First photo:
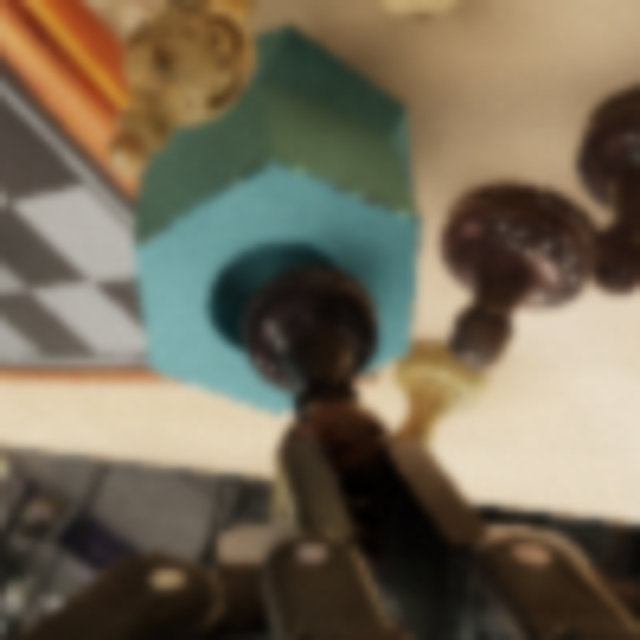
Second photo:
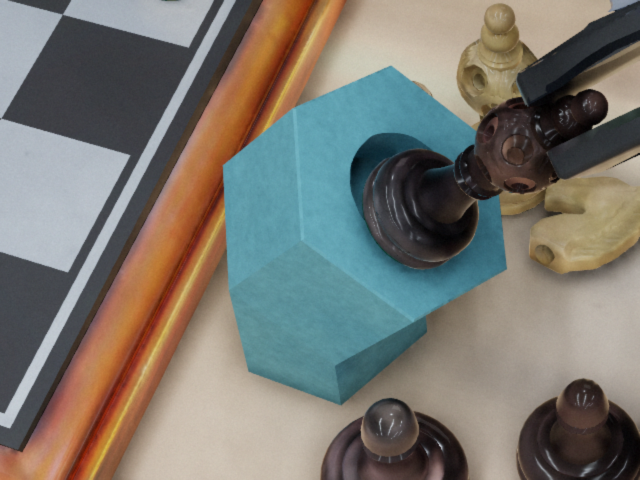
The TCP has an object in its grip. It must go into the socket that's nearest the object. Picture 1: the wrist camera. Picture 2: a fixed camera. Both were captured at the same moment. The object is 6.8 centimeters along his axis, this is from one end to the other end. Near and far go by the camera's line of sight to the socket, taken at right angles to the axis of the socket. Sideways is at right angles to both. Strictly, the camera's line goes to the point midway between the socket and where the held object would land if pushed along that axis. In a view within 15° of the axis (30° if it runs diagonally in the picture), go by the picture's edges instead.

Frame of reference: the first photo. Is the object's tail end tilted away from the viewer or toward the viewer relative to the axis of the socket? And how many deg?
1° toward
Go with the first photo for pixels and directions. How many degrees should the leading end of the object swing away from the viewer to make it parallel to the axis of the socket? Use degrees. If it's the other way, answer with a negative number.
-1
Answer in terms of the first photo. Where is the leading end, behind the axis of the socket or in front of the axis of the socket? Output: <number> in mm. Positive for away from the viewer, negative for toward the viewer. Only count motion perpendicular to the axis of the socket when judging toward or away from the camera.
4.3
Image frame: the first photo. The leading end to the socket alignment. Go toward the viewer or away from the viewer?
Toward
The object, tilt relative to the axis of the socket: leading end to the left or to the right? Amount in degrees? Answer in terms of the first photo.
1° left
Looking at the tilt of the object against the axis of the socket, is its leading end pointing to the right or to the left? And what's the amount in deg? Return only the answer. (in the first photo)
1° left
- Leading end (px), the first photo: x=307, y=321
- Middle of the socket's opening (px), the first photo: x=277, y=302
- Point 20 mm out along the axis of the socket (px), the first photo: x=285, y=362
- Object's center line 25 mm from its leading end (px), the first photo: x=323, y=396
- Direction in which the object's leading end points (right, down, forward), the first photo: [0.04, -0.65, 0.76]
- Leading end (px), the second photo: x=410, y=213
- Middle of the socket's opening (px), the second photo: x=403, y=189
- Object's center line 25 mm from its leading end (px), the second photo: x=473, y=175
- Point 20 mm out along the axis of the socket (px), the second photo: x=450, y=157
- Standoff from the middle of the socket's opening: 2.4 mm
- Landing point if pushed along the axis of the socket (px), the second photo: x=405, y=217
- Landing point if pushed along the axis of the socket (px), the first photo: x=306, y=314
